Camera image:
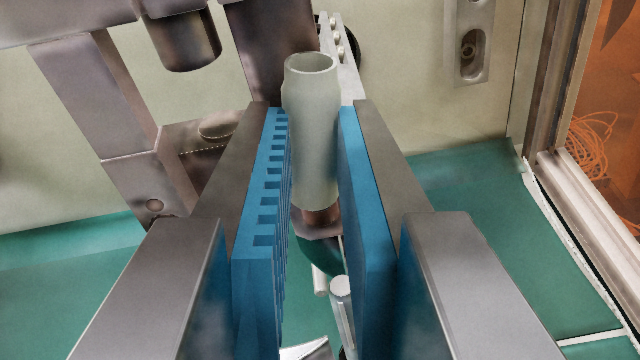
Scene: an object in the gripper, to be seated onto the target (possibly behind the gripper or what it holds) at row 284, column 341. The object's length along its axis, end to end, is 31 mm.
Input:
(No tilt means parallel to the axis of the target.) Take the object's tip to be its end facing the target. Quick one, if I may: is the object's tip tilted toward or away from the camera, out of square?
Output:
Toward

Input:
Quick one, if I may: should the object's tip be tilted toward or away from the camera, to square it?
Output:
Away

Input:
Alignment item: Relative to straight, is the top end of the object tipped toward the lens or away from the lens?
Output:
The top end is tipped 3° away from the lens.

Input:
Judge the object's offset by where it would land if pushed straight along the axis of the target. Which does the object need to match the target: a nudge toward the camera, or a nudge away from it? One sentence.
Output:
It needs a nudge toward the camera.

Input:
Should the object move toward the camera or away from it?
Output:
toward

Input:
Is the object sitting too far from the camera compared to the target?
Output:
Yes

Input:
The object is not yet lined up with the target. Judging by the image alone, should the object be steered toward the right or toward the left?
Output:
Toward the right

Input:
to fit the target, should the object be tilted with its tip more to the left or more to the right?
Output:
right
